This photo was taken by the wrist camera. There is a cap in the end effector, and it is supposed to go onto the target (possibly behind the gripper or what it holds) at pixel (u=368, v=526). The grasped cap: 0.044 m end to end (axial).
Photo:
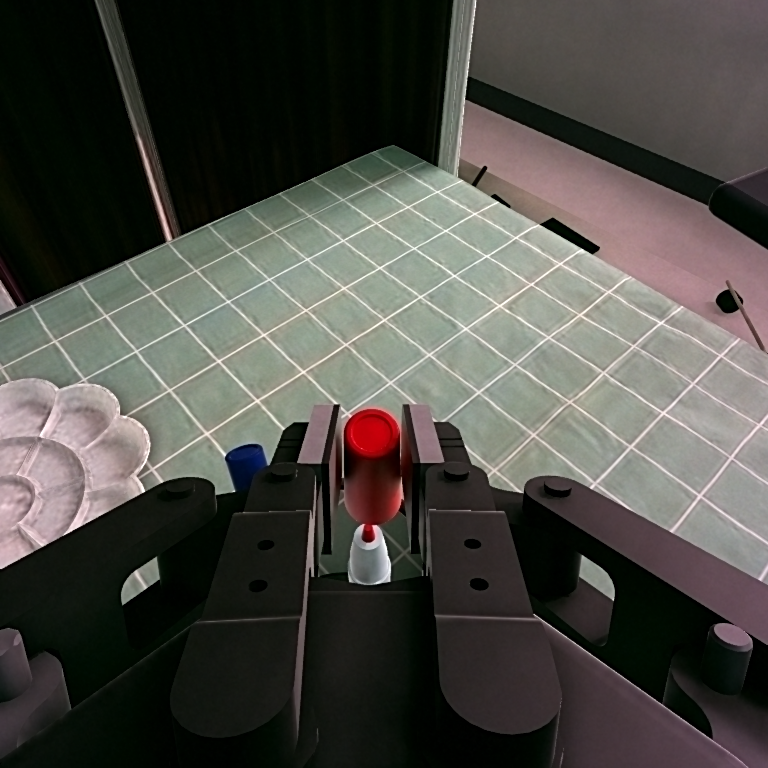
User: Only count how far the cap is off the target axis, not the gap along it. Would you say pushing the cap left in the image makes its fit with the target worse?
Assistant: No
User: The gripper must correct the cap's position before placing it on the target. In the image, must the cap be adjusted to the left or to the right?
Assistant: To the left
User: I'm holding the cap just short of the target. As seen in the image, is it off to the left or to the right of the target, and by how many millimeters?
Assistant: To the right, 1.6 mm
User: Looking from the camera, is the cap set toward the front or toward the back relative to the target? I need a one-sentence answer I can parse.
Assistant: It is set toward the front.
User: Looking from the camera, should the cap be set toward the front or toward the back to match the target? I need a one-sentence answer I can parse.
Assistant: It should be set toward the back.
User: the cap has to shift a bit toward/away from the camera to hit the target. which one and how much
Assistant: away, 4.1 mm
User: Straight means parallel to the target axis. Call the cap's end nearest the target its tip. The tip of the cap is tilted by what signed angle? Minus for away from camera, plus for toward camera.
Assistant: -9.4°
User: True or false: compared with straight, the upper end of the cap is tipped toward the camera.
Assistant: True
